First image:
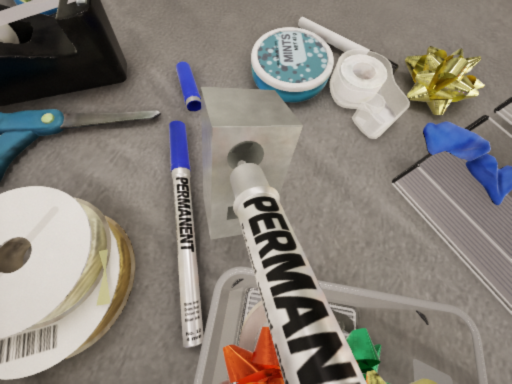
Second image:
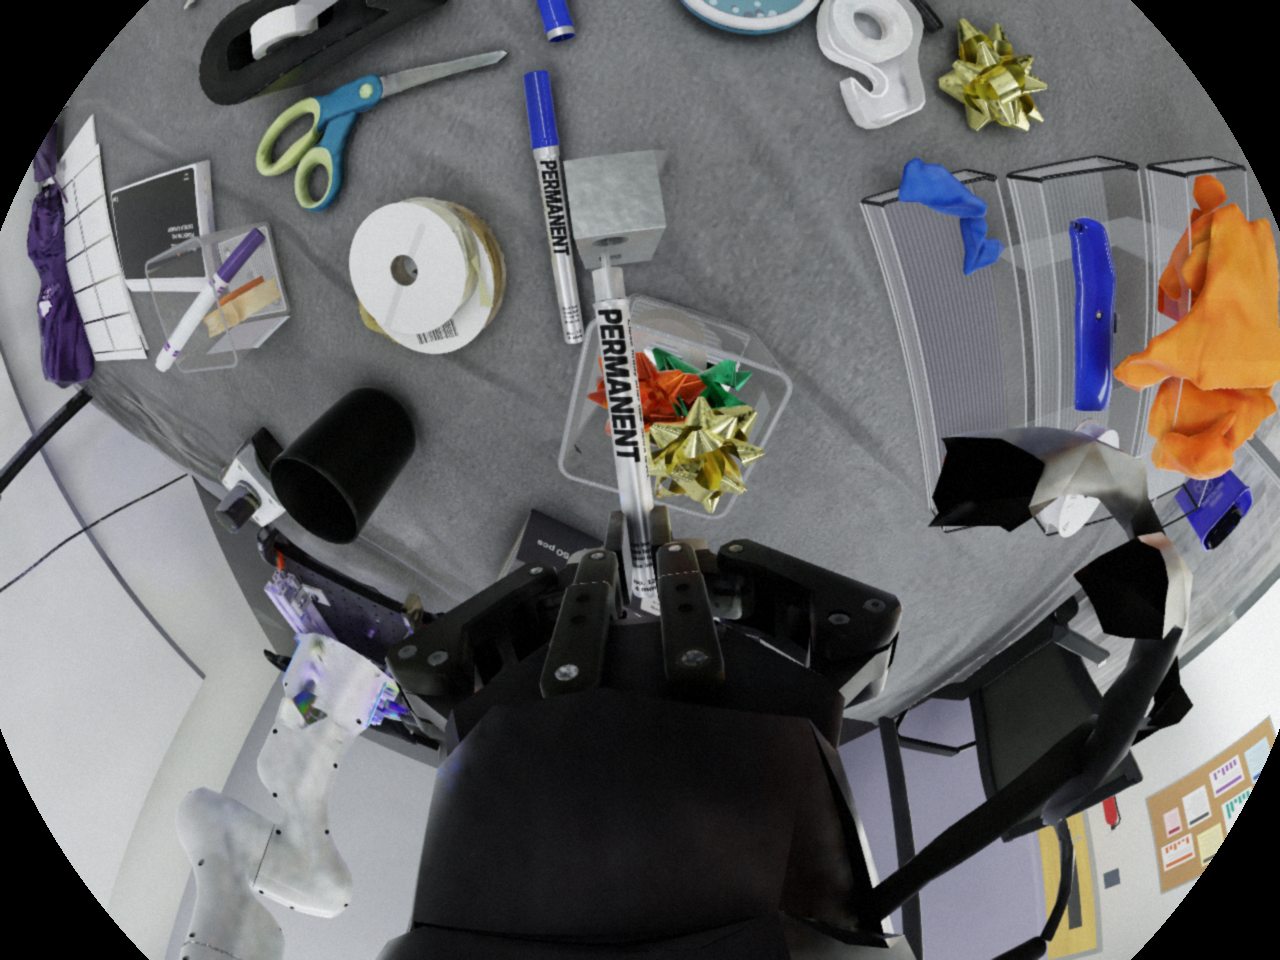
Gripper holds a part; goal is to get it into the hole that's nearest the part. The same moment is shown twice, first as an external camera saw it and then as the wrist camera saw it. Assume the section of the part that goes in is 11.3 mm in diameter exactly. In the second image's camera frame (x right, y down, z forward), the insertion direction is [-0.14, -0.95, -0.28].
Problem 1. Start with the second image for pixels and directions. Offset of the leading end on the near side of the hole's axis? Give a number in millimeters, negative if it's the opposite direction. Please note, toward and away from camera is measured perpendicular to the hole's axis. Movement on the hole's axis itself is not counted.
0
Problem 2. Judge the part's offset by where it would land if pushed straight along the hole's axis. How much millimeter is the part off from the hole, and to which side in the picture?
3 mm to the left
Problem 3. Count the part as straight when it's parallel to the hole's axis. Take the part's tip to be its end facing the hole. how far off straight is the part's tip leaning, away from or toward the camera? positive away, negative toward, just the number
+3.2°
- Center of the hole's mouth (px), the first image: [245, 157]
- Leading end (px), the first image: [241, 162]
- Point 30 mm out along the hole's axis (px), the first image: [271, 221]
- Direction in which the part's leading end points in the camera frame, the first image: [-0.27, -0.68, 0.69]
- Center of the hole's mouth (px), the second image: [610, 241]
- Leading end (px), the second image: [604, 249]
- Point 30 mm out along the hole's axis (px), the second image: [621, 317]
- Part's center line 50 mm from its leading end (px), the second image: [620, 378]
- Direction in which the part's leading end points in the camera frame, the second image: [-0.12, -0.97, -0.23]
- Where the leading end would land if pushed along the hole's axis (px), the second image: [603, 242]
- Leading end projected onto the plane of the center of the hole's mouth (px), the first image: [239, 157]
